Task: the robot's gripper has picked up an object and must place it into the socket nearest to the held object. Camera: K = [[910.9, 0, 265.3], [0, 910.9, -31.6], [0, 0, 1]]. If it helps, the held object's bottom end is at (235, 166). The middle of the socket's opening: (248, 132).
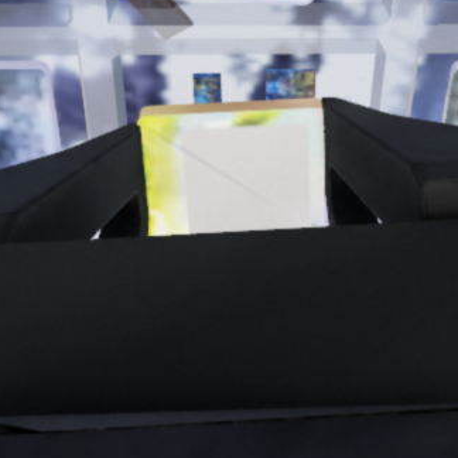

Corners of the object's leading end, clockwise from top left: (138, 104), (324, 95), (327, 224), (150, 233)
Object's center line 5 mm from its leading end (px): (235, 181)
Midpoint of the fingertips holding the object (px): (234, 144)
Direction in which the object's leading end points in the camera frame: [-0.03, -0.32, 0.95]
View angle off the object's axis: 30.7°
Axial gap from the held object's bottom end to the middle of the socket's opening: 4 mm
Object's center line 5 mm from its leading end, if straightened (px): (235, 187)
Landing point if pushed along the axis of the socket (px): (235, 148)

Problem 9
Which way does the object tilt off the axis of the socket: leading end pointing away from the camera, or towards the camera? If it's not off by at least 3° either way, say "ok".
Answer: Away

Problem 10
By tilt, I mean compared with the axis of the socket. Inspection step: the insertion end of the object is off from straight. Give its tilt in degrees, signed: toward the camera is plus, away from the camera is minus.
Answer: -15.6°

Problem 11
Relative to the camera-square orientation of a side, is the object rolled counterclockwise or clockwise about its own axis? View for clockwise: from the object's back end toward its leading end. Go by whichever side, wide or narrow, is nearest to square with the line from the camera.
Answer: Counterclockwise

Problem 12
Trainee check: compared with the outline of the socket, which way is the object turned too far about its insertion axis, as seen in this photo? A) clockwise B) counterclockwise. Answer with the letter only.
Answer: B

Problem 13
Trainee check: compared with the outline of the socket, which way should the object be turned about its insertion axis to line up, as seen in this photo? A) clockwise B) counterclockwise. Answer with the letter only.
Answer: A

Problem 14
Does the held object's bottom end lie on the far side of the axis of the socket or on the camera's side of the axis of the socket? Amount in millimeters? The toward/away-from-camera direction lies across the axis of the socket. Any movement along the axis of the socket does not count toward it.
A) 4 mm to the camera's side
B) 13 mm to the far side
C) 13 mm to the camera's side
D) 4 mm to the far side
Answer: D
